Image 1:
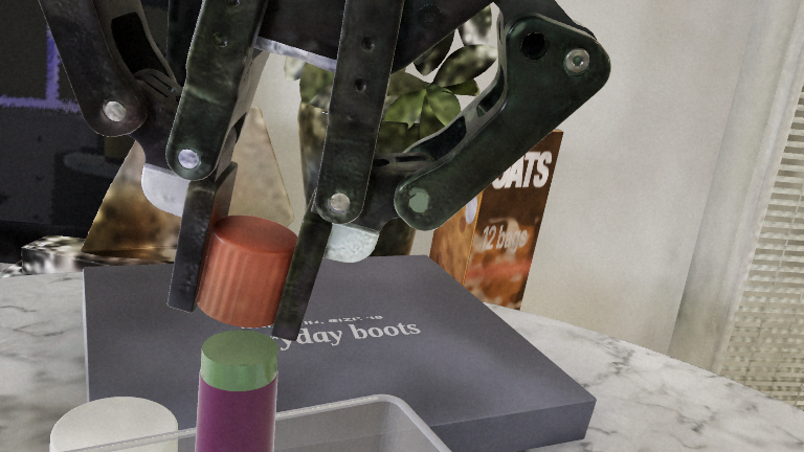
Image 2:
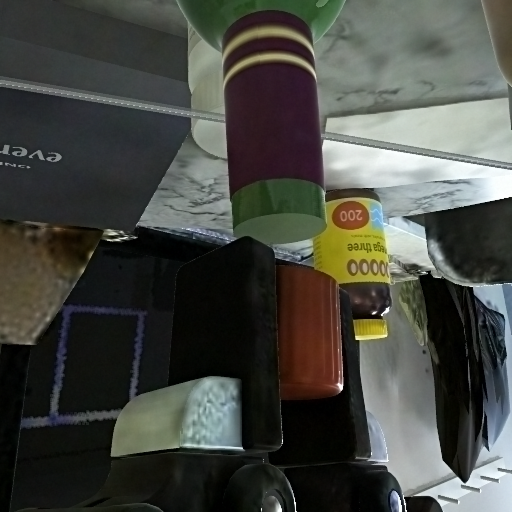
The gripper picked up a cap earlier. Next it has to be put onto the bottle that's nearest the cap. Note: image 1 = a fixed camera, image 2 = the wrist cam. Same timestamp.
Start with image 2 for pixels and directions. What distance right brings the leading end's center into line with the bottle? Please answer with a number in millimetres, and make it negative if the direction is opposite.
+0.3
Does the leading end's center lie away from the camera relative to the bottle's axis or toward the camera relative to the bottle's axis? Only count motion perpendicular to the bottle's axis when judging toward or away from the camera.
Away
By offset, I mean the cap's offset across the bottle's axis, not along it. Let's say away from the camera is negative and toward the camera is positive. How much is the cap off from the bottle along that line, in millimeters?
-1.5 mm
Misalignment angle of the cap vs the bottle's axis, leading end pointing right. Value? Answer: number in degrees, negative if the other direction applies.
+4
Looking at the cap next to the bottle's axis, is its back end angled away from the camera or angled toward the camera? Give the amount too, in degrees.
Toward, 10°
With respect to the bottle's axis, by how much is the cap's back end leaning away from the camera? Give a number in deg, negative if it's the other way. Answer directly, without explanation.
-10
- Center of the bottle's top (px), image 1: (240, 347)
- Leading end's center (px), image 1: (240, 304)
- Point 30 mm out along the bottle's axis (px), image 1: (246, 244)
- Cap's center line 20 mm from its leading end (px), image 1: (257, 238)
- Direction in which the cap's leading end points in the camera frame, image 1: [-0.30, 0.89, 0.33]
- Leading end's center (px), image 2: (282, 287)
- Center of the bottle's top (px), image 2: (279, 230)
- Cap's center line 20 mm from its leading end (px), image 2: (281, 382)
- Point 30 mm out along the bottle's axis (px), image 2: (289, 372)
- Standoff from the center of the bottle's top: 12.3 mm
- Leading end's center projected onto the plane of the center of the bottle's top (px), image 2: (278, 232)
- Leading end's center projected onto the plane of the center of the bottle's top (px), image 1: (237, 344)
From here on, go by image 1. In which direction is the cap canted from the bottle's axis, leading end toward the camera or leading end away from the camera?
Away
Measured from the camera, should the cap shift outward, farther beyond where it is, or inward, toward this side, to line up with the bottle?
Inward
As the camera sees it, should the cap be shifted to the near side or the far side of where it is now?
the near side
